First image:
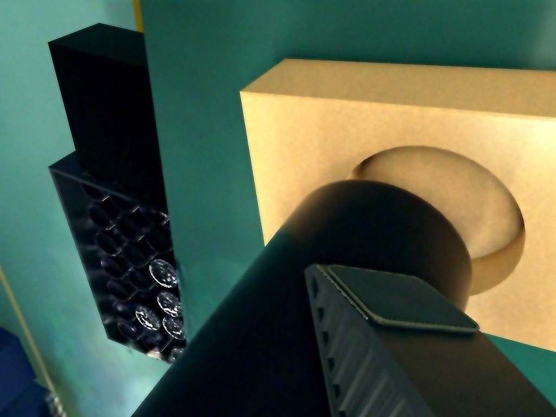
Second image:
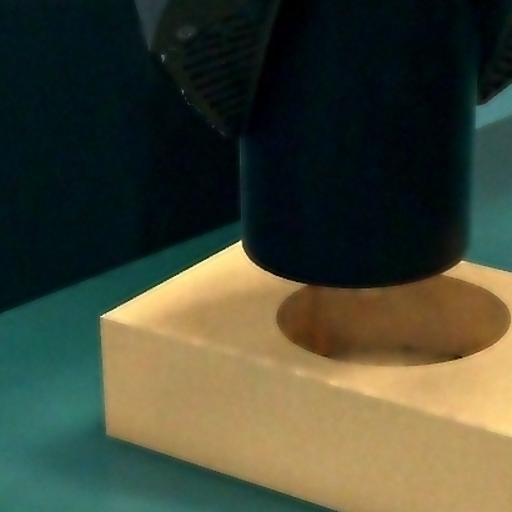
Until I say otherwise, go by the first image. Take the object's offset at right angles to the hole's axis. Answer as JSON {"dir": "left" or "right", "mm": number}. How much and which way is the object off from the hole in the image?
{"dir": "left", "mm": 9.9}

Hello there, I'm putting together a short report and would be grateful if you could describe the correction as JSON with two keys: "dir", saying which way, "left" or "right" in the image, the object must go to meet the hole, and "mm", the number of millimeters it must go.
{"dir": "right", "mm": 9.9}

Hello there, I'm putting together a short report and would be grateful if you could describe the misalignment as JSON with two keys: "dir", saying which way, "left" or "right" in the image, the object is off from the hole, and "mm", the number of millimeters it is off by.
{"dir": "left", "mm": 9.9}

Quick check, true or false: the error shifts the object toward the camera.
False

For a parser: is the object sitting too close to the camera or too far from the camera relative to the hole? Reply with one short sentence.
It is too far from the camera.
